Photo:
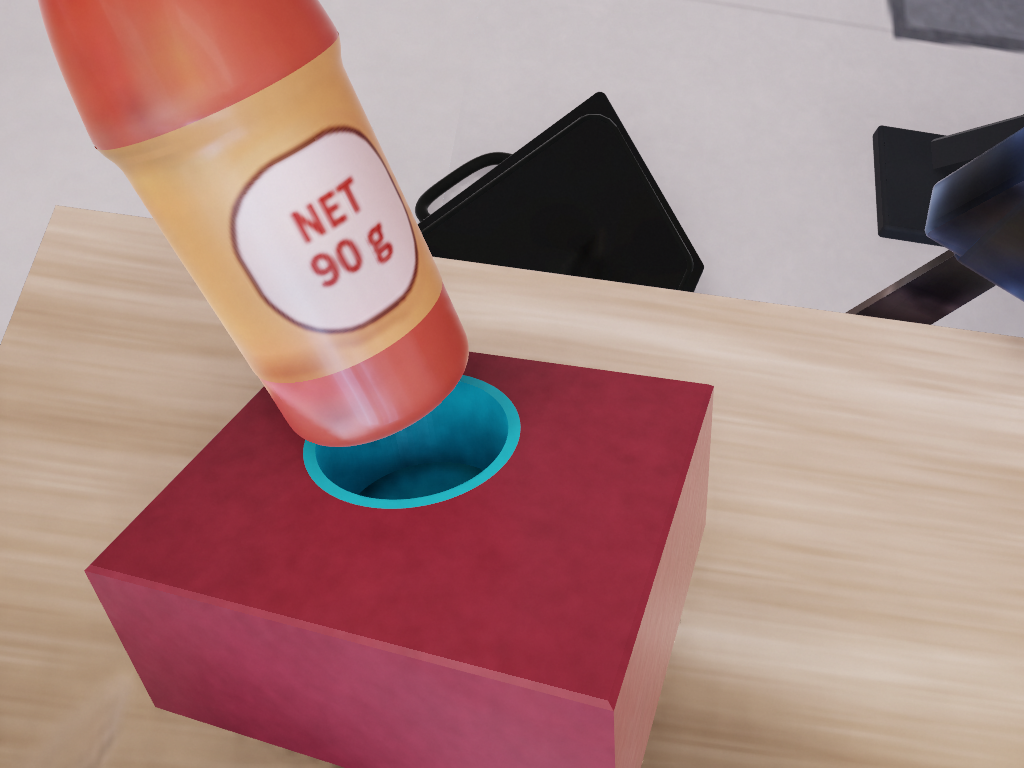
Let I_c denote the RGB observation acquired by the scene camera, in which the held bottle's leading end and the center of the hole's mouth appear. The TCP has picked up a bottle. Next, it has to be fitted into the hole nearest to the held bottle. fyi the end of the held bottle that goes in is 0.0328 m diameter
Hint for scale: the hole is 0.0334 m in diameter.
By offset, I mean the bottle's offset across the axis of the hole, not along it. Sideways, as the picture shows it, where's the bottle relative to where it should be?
Too far left

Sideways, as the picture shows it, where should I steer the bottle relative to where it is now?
Further right

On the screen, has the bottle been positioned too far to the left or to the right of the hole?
It has been positioned too far to the left.

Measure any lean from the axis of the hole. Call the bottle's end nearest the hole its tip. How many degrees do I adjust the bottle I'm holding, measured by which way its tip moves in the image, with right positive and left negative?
-15°

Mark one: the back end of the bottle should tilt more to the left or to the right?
right

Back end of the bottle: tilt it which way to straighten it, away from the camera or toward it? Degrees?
Toward the camera, 4°

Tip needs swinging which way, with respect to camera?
Away from the camera.
